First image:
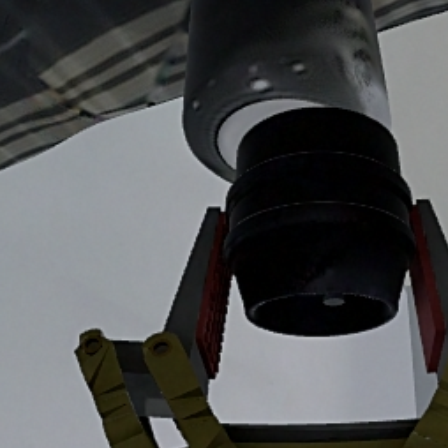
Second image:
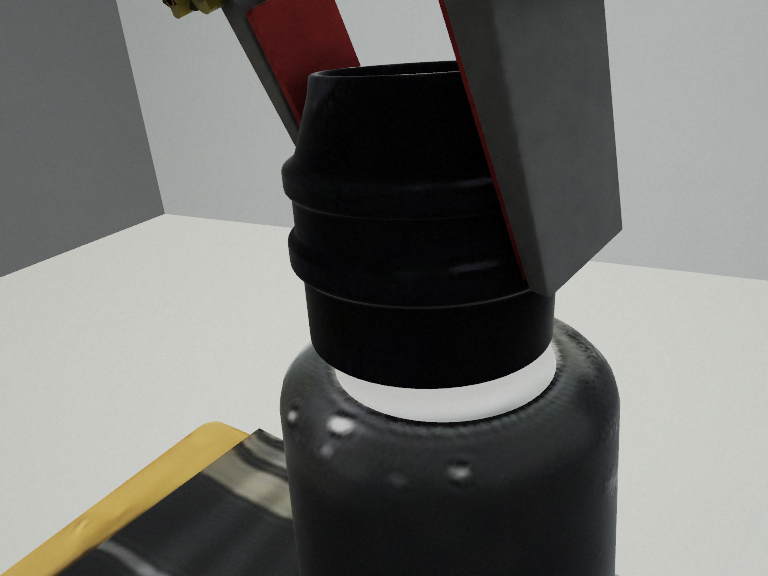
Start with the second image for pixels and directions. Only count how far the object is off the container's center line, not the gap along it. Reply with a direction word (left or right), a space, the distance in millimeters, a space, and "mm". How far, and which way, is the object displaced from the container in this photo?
left 3 mm
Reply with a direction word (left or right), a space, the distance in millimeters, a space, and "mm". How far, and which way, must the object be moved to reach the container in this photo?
right 3 mm
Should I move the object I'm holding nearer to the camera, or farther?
I should move it nearer.
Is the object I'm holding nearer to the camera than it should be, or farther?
It's farther than it should be.
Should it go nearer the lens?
Yes
